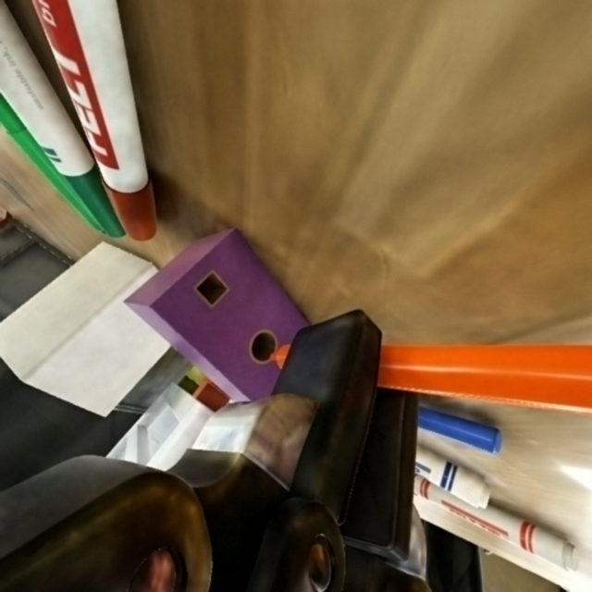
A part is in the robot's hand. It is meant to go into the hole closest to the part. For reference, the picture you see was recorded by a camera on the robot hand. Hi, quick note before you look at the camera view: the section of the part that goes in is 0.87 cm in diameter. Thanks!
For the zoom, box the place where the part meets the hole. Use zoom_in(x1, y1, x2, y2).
zoom_in(190, 300, 290, 400)
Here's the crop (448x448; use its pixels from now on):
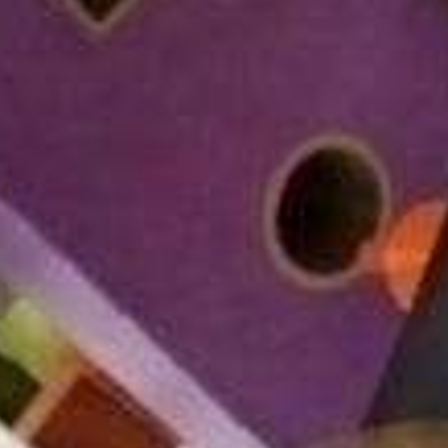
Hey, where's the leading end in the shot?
[366, 253]
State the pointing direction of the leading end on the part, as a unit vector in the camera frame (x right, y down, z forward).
[-0.60, 0.13, 0.79]
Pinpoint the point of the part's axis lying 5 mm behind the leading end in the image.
[400, 256]
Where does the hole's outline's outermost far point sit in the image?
[378, 225]
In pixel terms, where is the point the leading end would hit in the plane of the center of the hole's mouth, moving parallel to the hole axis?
[303, 234]
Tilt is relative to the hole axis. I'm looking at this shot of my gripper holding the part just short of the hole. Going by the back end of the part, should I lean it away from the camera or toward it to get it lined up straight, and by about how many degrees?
Away from the camera, 7°
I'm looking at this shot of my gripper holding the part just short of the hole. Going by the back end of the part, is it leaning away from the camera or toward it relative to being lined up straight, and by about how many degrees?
Toward the camera, 7°
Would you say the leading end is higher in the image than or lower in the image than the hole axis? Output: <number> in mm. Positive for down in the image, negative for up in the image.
2.5
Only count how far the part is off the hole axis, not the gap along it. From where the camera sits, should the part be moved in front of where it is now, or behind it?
behind
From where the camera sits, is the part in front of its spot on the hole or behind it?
in front
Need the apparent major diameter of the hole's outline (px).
130
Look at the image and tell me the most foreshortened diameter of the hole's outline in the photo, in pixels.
103
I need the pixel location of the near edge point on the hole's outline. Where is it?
[278, 196]
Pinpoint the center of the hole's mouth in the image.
[330, 211]
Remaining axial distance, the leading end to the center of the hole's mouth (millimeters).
9.1 mm
